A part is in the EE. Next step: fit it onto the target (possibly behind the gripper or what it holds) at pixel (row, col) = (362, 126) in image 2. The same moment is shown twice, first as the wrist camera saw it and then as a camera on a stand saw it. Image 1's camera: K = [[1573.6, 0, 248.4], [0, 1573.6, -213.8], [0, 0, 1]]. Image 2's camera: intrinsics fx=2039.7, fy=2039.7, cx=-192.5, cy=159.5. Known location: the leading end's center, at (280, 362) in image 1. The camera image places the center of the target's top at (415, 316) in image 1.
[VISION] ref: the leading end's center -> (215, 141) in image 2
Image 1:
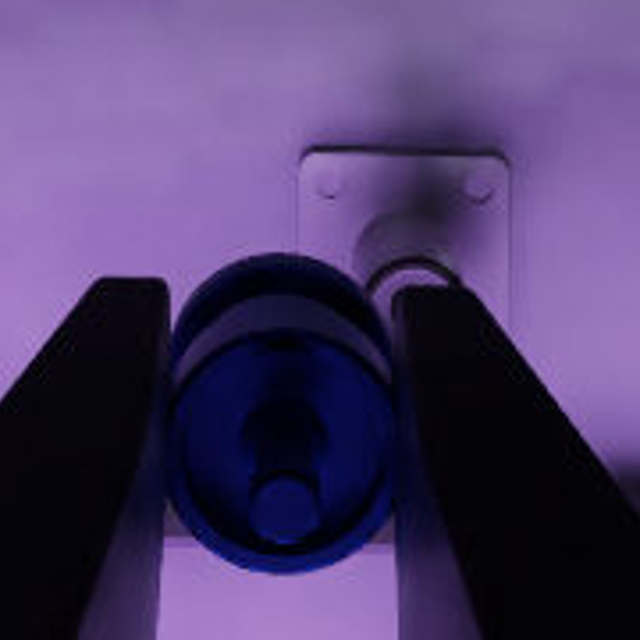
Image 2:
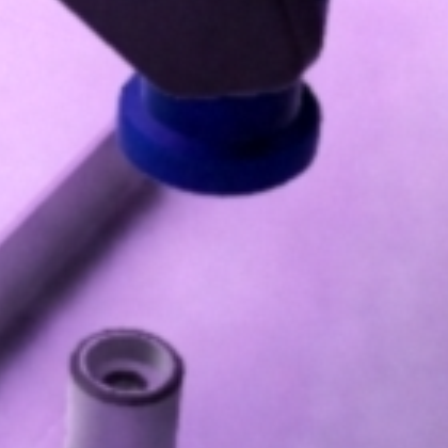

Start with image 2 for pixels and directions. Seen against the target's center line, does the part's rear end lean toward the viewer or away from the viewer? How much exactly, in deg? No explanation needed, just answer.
Toward, 2 degrees
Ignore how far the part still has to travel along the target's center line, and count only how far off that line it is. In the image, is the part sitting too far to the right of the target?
Yes
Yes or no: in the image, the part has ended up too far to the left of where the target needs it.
No
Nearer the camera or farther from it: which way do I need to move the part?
Nearer the camera.
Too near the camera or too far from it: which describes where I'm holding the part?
Too far from it.
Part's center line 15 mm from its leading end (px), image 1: (284, 453)
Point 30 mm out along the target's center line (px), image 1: (452, 487)
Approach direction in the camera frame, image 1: [0.04, 0.03, 1.00]
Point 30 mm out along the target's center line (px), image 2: (154, 10)
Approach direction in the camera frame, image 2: [0.03, 0.82, 0.57]
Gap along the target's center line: 15 mm
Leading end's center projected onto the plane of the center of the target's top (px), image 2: (199, 298)
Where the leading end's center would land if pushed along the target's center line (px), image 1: (283, 296)
